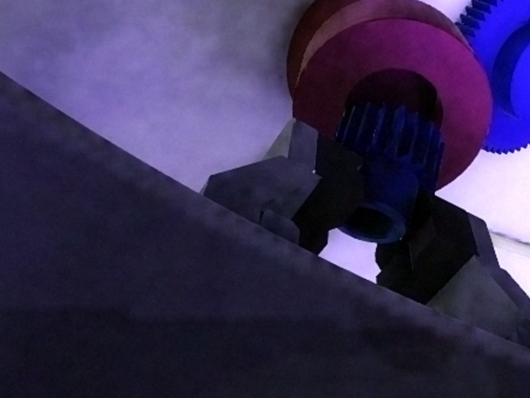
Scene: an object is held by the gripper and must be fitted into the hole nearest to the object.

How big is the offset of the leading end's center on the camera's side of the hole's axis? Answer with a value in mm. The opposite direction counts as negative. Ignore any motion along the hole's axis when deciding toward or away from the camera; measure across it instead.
4

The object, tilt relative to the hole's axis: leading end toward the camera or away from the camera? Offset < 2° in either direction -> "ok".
toward

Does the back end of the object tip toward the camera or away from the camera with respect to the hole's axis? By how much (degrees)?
away, 25°

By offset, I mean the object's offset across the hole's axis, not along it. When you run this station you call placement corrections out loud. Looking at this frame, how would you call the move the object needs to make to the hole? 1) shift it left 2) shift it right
2

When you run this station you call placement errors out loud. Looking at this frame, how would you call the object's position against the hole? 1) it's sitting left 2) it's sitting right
1

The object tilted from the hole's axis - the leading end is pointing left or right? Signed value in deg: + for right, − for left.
18

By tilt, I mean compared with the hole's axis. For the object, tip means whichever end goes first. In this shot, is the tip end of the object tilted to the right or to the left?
It's tilted to the right.
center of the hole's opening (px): (393, 115)
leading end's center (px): (390, 138)
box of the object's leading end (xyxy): [338, 101, 444, 170]
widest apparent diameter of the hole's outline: 101 px
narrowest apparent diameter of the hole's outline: 92 px
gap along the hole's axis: 20 mm
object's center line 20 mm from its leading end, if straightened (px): (397, 186)
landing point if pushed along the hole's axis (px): (385, 102)
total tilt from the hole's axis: 31°
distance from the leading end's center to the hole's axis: 4 mm
